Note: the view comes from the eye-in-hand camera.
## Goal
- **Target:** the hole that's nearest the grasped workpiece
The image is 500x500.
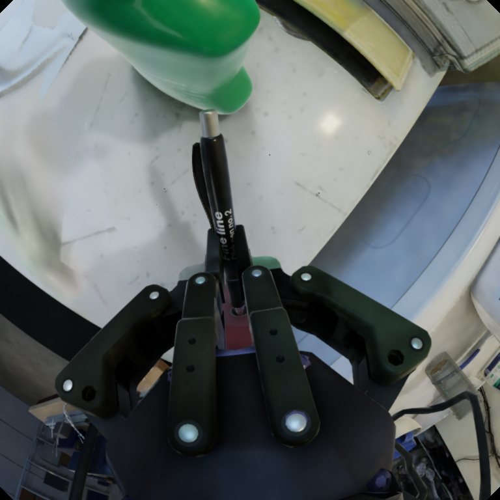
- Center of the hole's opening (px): [239, 310]
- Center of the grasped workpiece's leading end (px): [240, 314]
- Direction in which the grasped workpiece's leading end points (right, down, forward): [0.06, 0.71, 0.71]
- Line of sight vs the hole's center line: 51 degrees
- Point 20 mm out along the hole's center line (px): [236, 290]
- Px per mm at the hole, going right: 1.2
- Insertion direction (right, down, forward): [0.09, 0.90, 0.42]
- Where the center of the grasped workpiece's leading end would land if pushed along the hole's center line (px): [240, 315]
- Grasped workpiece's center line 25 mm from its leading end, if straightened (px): [236, 288]
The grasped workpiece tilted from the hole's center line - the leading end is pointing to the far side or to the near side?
Far side
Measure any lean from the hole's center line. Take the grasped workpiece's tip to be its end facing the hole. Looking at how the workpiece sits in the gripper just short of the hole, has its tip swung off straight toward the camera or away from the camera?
Its tip has swung 20° away from the camera.
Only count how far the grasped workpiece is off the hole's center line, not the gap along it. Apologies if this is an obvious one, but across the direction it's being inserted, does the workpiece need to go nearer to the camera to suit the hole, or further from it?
further
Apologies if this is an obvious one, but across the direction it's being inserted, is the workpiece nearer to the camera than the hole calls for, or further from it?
nearer
